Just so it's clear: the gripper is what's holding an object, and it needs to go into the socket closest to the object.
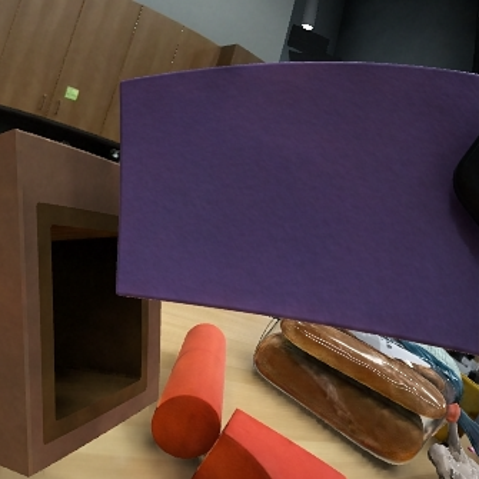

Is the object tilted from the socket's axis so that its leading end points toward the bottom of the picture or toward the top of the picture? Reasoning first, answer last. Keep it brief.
Leading end at (159, 199)
50 mm back along its center line: (413, 217)
If it were straight, that would be at (413, 195)
The difference has a component of 20.7 px toward the bottom of the picture
At about 5.92 px/mm, that's 20.7 / 5.92 = 3.5 mm
Its rear end leans asin(3.5 / 50) = 4° that way, so its leading end points toward the top of the picture
So: Up

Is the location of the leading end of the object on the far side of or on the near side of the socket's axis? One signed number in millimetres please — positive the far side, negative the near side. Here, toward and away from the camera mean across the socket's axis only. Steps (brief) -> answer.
Leading end at (159, 199), socket at (105, 316)
Gap along the axis ≈ 14.8 mm
Pushed straight in, it lands at (99, 205)
Its miss has a component of 2.0 px to the near side
Scale that way ≈ 2.37 px/mm
Offset = 2.0 / 2.37 = 0.8 mm
So: -0.8

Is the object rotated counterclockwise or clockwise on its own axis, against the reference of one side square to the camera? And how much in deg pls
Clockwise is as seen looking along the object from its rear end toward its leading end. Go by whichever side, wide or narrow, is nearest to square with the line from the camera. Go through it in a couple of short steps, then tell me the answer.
Across its leading end, its midline runs from (156, 291) to (159, 112)
Square to the camera, that would run from (161, 289) to (153, 108)
So it's rolled about 9° clockwise
So: 9 degrees clockwise

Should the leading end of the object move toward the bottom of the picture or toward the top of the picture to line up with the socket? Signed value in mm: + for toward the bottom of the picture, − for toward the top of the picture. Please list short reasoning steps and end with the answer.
Leading end at (159, 199), socket at (105, 316)
Gap along the axis ≈ 14.8 mm
Pushed straight in, it lands at (99, 205)
Its miss has a component of 111.6 px toward the top of the picture
Scale that way ≈ 4.47 px/mm
Offset = 111.6 / 4.47 = 25.0 mm
So: +25.0

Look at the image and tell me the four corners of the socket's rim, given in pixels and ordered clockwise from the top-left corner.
(49, 224), (140, 234), (141, 379), (55, 421)

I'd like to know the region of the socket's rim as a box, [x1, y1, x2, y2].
[49, 224, 141, 421]

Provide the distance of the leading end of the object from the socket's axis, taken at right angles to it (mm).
25.0
